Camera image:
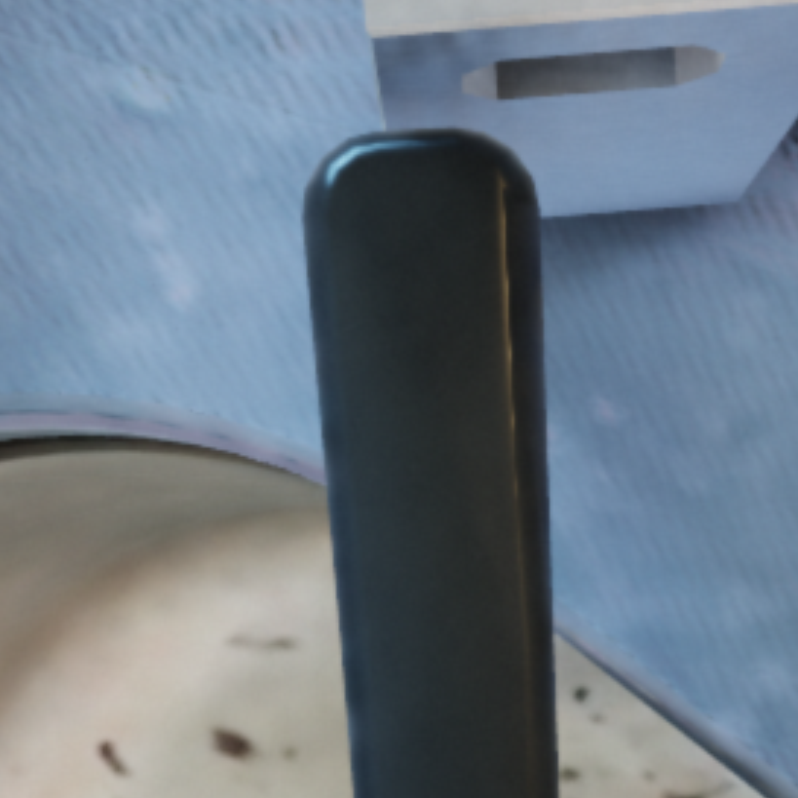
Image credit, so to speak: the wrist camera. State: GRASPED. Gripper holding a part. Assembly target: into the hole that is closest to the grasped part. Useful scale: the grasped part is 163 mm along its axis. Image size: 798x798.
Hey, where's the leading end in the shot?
(414, 134)

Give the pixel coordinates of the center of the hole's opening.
(592, 73)

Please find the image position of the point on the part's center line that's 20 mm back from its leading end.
(429, 401)

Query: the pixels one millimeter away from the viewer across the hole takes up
3.3

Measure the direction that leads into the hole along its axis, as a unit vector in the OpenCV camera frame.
[-0.08, -1.00, -0.03]

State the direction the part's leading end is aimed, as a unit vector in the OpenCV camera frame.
[-0.06, -1.00, -0.05]

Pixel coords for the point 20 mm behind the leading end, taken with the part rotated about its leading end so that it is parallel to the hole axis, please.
(434, 400)

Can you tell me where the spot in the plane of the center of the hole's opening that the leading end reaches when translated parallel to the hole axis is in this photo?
(411, 94)

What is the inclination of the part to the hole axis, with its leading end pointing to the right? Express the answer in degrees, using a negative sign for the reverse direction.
1

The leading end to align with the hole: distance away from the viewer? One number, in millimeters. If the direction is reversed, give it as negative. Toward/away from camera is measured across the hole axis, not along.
-1.3

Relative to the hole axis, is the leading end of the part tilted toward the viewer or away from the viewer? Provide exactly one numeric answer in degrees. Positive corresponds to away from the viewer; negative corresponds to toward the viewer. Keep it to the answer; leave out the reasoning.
-1
